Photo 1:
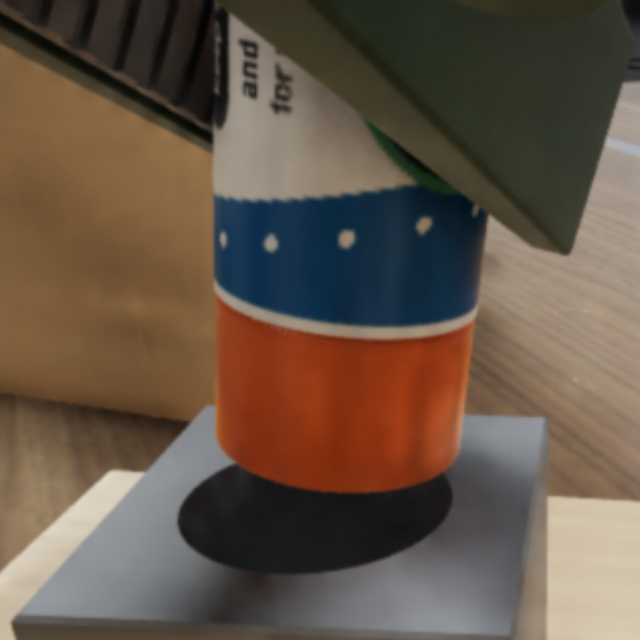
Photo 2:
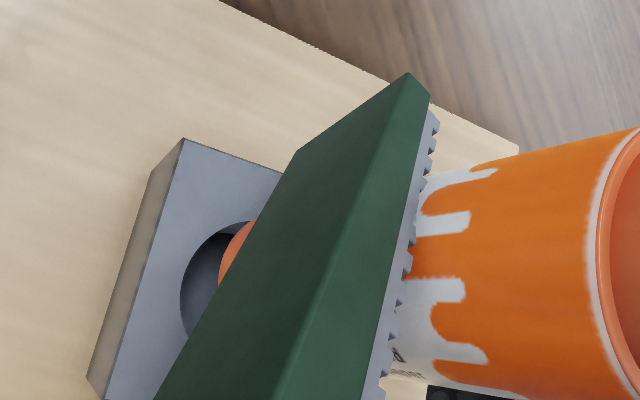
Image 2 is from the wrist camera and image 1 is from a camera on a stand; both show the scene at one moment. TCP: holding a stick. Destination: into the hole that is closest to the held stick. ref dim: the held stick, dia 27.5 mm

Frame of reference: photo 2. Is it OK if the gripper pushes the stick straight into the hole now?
Not yet. Tilt the stick's back end 8° toward the viewer, pivoting on its leading end. Move the stick 2.7 mm toward the bottom of the picture and 3.2 mm toward the viewer. Then guide it straight in.
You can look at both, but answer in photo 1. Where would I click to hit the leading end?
(340, 438)
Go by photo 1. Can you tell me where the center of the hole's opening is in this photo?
(318, 500)
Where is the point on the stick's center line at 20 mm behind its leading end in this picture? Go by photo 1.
(351, 267)
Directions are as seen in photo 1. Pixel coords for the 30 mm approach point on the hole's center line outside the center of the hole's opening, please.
(289, 239)
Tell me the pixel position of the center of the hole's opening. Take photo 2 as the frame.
(258, 298)
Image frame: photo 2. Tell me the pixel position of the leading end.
(284, 283)
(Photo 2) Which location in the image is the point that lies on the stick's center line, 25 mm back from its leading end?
(359, 281)
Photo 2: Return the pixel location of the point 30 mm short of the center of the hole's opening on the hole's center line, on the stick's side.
(318, 298)
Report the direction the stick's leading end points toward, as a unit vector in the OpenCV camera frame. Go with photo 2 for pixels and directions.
[-0.52, 0.12, 0.85]
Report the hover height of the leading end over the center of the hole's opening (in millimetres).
6.4
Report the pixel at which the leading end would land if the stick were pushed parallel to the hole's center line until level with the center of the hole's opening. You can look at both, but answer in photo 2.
(273, 284)
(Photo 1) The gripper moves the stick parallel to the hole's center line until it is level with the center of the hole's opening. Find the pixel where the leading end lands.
(345, 487)
